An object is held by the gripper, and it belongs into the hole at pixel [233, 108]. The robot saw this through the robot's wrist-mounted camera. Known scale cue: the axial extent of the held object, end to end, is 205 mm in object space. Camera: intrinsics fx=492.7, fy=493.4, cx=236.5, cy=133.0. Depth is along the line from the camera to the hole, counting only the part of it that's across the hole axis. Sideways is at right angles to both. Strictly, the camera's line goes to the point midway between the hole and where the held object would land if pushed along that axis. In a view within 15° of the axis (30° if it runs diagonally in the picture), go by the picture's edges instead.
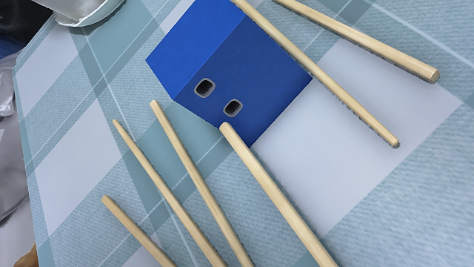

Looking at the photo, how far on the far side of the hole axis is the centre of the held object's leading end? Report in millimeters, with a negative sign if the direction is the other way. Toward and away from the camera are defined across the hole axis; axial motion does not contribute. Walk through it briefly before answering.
Leading end at (224,126), hole at (233,108)
Gap along the axis ≈ 2.7 mm
Pushed straight in, it lands at (222,123)
Its miss has a component of 5.0 px to the far side
Scale that way ≈ 1.53 px/mm
Offset = 5.0 / 1.53 = 3.3 mm
So: 3.3
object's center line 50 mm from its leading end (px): (275,195)
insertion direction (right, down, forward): [-0.44, -0.55, 0.71]
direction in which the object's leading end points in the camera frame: [-0.44, -0.57, 0.70]
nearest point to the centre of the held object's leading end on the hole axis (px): (235,111)
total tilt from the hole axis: 1°
